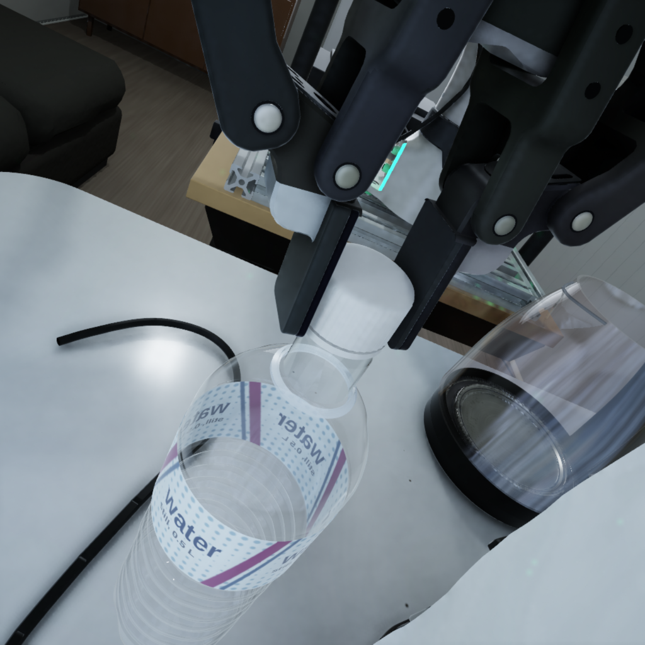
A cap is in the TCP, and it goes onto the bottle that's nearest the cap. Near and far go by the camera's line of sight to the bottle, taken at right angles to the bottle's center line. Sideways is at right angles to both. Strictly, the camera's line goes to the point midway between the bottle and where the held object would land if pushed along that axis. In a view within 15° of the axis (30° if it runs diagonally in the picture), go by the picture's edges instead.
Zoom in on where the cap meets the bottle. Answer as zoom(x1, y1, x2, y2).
zoom(280, 230, 430, 380)
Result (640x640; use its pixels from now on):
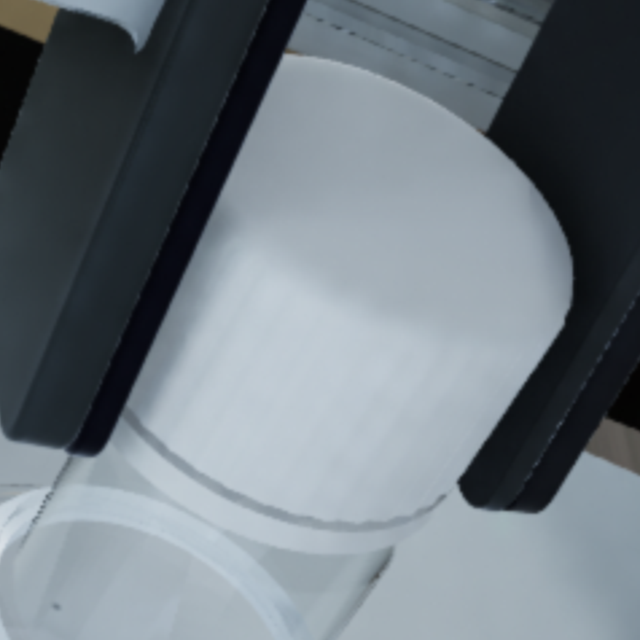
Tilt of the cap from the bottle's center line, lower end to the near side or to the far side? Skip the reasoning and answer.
far side
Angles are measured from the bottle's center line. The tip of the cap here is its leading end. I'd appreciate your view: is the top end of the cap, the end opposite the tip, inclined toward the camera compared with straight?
Yes
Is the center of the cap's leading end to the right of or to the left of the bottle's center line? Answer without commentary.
left
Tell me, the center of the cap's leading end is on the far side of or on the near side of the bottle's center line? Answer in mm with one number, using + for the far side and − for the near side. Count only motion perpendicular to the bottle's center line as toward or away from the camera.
1.4
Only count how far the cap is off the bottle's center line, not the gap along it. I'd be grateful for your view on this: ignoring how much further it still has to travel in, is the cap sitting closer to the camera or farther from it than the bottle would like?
farther
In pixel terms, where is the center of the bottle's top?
[251, 467]
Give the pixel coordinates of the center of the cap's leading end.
[263, 392]
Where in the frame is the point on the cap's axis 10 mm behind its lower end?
[327, 284]
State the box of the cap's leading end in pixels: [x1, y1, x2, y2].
[68, 248, 450, 554]
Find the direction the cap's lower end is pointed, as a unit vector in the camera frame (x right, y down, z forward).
[-0.37, 0.68, 0.63]
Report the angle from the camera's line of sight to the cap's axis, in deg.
52
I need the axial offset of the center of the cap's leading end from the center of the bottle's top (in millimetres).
4.6
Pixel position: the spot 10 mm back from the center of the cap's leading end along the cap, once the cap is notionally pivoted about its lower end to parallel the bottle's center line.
[334, 279]
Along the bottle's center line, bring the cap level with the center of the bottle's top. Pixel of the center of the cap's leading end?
[232, 441]
